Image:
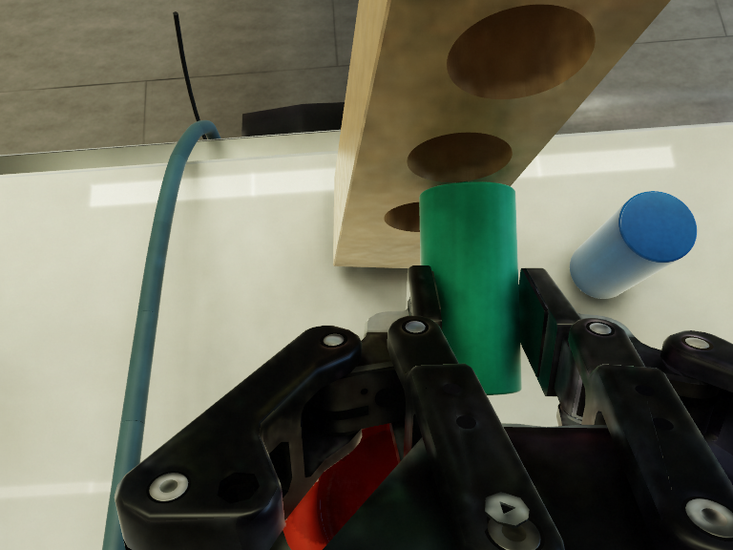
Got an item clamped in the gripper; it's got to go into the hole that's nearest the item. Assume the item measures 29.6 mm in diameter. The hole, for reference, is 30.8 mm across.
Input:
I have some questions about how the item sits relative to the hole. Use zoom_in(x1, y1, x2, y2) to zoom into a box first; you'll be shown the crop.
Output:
zoom_in(270, 0, 690, 420)
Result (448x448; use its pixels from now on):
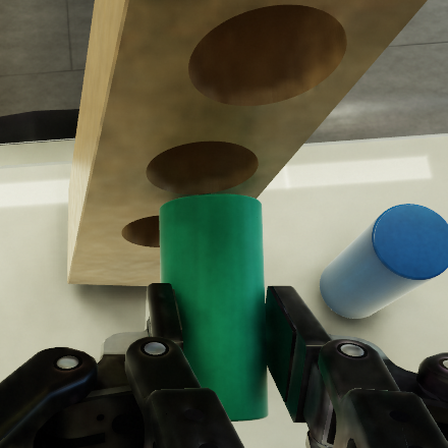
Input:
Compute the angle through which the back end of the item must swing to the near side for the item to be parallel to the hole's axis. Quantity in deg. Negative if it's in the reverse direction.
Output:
11
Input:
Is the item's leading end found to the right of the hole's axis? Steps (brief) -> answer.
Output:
Leading end at (209, 206), hole at (201, 170)
Gap along the axis ≈ 5.9 mm
Pushed straight in, it lands at (208, 187)
Its miss has a component of 6.3 px right
Scale that way ≈ 3.53 px/mm
Offset = 6.3 / 3.53 = 1.8 mm
=> yes
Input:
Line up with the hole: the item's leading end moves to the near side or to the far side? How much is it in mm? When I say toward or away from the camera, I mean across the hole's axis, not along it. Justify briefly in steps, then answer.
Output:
Leading end at (209, 206), hole at (201, 170)
Gap along the axis ≈ 5.9 mm
Pushed straight in, it lands at (208, 187)
Its miss has a component of 18.4 px to the far side
Scale that way ≈ 1.58 px/mm
Offset = 18.4 / 1.58 = 11.6 mm
=> 11.6 mm to the near side
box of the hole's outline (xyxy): [145, 141, 258, 194]
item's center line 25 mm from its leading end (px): (211, 290)
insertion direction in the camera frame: [0.00, -0.96, 0.28]
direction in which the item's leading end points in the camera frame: [-0.01, -1.00, 0.09]
